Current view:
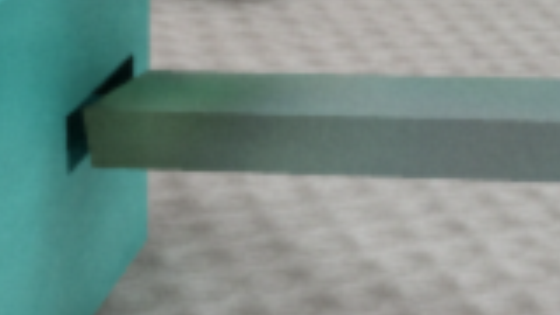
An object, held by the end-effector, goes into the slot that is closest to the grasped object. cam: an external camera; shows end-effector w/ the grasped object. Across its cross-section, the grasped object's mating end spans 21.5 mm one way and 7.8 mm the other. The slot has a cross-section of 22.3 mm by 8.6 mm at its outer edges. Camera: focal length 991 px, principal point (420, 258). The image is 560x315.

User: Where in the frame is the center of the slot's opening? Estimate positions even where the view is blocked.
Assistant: (102, 110)
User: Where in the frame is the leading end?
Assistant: (120, 115)
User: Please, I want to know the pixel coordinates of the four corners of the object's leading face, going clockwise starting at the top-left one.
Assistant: (82, 109), (145, 69), (151, 121), (91, 168)
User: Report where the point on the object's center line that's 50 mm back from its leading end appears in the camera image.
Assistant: (484, 125)
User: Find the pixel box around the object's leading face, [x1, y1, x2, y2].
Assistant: [82, 69, 151, 168]
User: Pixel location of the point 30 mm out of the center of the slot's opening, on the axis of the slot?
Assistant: (312, 158)
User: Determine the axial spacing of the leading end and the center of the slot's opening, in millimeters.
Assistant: 3.0 mm
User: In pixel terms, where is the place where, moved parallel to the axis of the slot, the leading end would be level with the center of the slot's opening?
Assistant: (99, 111)
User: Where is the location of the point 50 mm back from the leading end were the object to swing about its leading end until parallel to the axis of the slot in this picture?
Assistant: (475, 197)
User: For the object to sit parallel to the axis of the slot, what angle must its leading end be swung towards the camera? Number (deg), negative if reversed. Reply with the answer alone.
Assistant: 4
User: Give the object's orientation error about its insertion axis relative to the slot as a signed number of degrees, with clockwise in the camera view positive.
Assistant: 10°
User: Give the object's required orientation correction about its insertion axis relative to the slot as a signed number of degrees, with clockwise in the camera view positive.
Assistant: -10°
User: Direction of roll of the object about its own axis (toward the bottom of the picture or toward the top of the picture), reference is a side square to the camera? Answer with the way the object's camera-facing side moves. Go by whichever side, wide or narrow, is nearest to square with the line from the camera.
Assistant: down
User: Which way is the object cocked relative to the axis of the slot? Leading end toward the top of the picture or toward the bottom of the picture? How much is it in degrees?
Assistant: down, 11 deg
